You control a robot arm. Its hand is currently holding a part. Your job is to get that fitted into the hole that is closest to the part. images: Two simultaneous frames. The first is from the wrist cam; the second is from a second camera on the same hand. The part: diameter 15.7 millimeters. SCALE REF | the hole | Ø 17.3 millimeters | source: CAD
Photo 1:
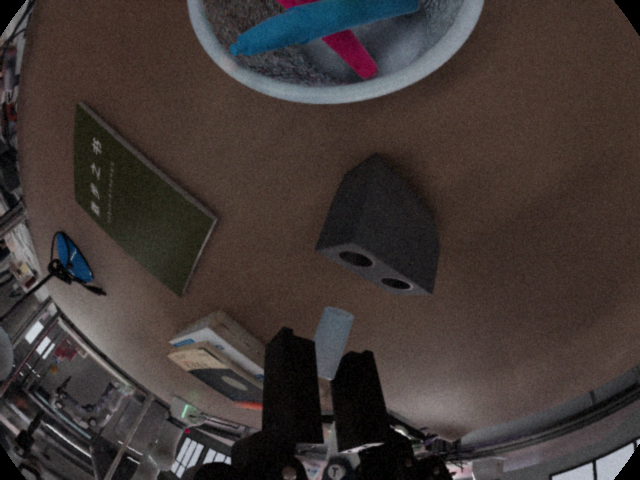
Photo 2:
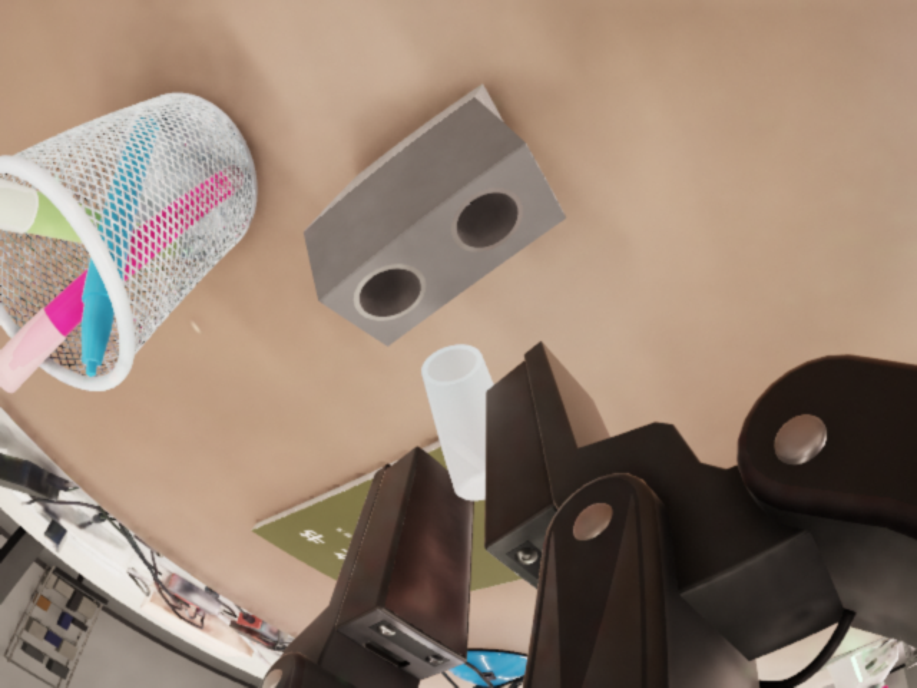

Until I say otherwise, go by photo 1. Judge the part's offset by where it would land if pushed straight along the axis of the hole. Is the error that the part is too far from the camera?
Yes
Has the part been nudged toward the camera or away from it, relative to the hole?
Away from it
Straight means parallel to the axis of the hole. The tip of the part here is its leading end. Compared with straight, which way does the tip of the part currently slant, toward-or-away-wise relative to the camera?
Away from the camera
